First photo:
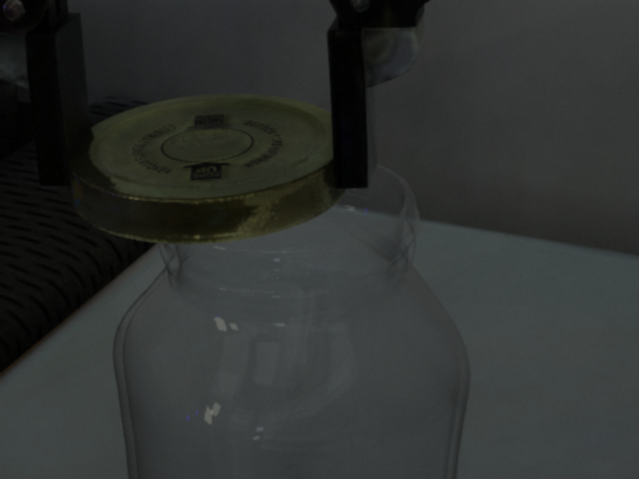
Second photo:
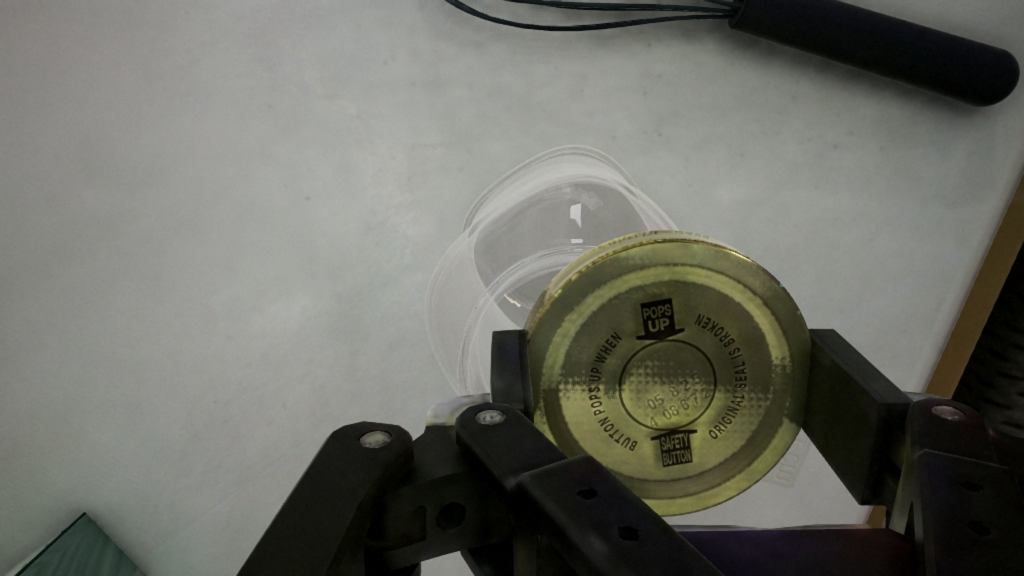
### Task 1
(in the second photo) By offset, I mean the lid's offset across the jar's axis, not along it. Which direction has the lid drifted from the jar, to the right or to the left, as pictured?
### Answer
It has drifted to the right.

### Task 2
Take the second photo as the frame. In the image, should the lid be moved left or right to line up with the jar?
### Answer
Left

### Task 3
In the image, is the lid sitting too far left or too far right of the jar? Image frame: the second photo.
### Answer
Right

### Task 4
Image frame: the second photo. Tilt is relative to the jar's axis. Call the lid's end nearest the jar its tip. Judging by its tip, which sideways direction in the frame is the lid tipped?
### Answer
Left

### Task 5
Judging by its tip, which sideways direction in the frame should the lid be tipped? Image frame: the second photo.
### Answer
Right

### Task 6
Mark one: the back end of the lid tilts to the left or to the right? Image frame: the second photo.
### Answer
right
